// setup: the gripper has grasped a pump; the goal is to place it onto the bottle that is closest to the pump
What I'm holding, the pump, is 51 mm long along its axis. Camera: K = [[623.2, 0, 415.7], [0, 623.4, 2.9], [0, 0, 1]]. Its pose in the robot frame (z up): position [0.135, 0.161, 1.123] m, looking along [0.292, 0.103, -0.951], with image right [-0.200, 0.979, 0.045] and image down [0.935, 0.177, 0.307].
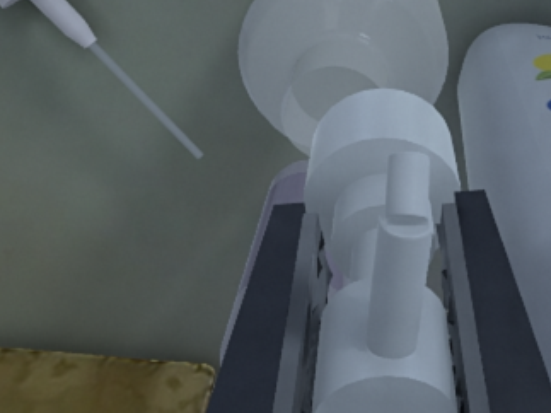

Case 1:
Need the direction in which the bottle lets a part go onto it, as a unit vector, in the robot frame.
[0.00, 0.00, -1.00]
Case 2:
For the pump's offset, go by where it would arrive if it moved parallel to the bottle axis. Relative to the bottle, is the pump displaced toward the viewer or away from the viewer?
Away from the viewer
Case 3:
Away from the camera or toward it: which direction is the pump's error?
Away from the camera.
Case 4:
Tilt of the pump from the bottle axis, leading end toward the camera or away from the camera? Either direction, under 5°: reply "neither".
neither
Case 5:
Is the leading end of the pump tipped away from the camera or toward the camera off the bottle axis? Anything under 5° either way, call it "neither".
neither
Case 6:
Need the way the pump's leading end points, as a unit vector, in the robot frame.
[-0.02, -0.02, -1.00]
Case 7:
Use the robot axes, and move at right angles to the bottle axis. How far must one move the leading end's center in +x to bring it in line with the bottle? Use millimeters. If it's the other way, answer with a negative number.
-4
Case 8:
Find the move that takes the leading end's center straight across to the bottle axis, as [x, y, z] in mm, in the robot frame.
[-4.4, -9.4, 0.0]
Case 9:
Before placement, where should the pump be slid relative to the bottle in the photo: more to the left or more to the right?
It should be slid more to the left.
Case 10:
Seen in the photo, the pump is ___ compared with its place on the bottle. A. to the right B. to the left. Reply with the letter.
A
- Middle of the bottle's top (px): (340, 82)
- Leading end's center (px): (382, 148)
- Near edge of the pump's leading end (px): (388, 85)
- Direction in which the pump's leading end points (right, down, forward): [-0.06, -0.33, 0.94]
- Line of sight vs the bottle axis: 25°
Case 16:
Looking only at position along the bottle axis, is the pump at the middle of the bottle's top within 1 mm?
No
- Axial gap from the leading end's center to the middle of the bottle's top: 15 mm
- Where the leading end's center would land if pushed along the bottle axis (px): (382, 110)
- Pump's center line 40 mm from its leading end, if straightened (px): (379, 327)
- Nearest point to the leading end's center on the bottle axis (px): (334, 118)
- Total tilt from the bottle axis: 2°
